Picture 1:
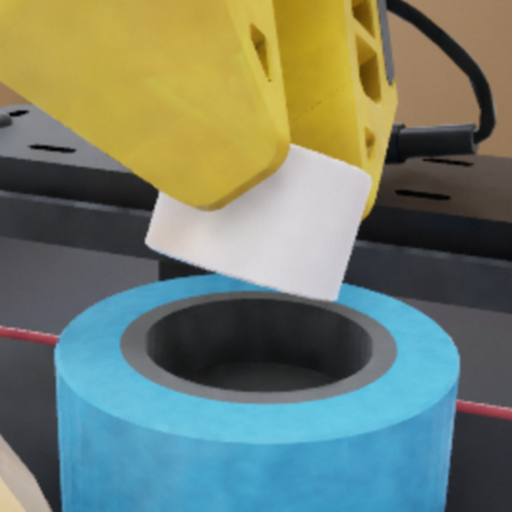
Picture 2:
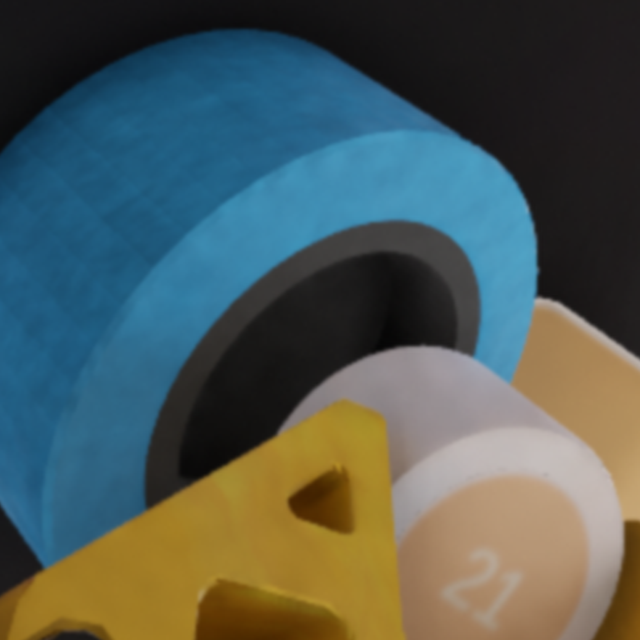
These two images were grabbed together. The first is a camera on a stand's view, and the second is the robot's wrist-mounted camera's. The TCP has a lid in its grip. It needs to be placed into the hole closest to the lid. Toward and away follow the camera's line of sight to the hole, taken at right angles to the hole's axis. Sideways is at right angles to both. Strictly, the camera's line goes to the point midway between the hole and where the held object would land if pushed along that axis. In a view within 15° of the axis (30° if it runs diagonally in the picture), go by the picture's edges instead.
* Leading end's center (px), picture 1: (240, 273)
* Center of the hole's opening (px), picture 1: (259, 340)
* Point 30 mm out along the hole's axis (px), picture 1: (265, 139)
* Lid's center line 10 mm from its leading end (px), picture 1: (260, 205)
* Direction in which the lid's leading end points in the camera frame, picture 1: [-0.29, 0.96, 0.06]
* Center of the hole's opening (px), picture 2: (329, 400)
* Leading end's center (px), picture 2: (395, 485)
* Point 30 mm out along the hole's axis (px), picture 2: (538, 596)
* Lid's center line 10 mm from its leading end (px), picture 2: (440, 535)
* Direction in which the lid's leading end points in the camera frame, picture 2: [-0.47, -0.20, 0.86]
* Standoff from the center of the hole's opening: 11 mm
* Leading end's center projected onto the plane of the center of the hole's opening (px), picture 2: (329, 423)
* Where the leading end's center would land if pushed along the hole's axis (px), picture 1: (239, 341)
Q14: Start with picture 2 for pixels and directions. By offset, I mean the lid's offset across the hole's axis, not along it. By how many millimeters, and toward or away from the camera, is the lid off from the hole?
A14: 3 mm away from the camera.
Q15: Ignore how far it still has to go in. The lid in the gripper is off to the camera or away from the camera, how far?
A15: Away from the camera, 3 mm.
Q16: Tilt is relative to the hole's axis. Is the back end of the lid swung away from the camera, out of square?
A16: No
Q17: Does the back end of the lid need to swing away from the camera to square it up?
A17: Yes
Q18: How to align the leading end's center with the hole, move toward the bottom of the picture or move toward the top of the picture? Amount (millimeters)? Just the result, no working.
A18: 2 mm up
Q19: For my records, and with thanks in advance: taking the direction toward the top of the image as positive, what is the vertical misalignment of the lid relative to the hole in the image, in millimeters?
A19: -2 mm
